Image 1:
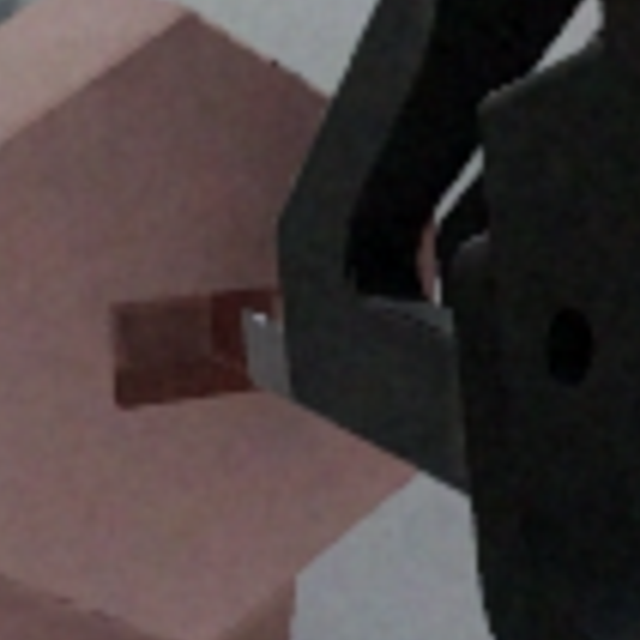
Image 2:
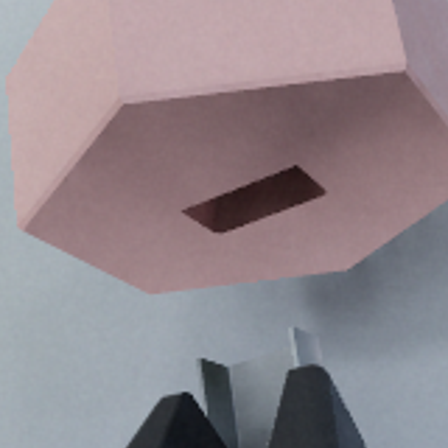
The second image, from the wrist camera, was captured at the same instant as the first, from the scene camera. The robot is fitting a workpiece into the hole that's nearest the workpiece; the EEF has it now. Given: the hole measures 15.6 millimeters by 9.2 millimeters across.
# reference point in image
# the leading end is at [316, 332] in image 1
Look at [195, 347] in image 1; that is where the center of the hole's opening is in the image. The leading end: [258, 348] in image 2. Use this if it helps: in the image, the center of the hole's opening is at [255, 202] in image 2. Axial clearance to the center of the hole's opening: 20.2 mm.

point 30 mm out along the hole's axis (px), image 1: [383, 433]
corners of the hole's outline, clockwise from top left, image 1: [110, 304], [274, 285], [276, 387], [114, 410]
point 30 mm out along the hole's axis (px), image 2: [296, 444]
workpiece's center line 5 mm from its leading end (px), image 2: [264, 392]
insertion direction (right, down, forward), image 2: [-0.13, -0.92, 0.37]
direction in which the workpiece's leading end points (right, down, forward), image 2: [-0.12, -0.93, 0.35]
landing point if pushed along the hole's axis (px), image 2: [231, 185]
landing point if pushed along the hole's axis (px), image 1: [193, 281]

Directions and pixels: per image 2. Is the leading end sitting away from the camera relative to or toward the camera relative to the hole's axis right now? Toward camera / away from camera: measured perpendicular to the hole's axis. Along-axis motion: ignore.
toward

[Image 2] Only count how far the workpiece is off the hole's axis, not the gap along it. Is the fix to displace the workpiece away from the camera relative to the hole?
Yes

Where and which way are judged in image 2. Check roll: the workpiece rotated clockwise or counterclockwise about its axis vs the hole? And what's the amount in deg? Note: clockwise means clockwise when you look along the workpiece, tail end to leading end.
counterclockwise, 6 degrees

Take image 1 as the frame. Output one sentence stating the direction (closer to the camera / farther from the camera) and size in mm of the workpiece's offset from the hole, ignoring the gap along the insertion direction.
The workpiece is 2.7 mm closer to the camera.
